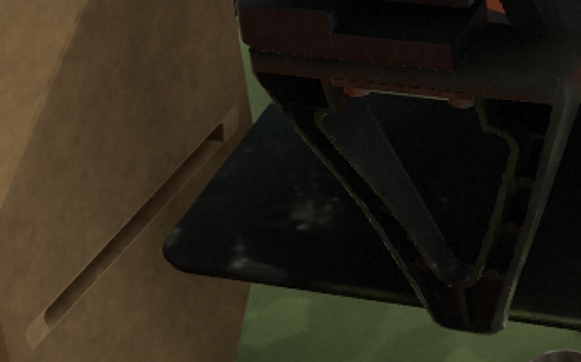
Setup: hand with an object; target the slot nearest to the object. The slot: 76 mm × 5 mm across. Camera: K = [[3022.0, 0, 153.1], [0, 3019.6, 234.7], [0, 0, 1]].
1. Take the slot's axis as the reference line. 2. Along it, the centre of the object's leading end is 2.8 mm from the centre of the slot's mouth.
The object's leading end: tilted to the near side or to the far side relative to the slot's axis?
Near side
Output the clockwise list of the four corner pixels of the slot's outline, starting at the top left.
x=221, y=121, x=224, y=140, x=47, y=332, x=42, y=313
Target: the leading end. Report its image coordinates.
x=220, y=171
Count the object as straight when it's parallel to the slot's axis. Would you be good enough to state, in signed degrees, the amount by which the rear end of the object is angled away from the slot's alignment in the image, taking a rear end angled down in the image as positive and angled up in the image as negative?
-3°
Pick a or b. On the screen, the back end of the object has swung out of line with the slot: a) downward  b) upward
b
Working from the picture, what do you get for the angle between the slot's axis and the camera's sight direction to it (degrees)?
60
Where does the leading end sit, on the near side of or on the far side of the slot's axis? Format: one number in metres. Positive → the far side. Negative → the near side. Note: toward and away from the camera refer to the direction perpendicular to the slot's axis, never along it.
+0.0269
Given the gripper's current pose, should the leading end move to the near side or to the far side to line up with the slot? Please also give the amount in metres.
0.0269 m to the near side
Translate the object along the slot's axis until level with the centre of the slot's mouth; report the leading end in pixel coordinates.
x=209, y=169
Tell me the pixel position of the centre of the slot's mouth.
x=138, y=222
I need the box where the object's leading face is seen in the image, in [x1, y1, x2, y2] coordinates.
[156, 93, 279, 253]
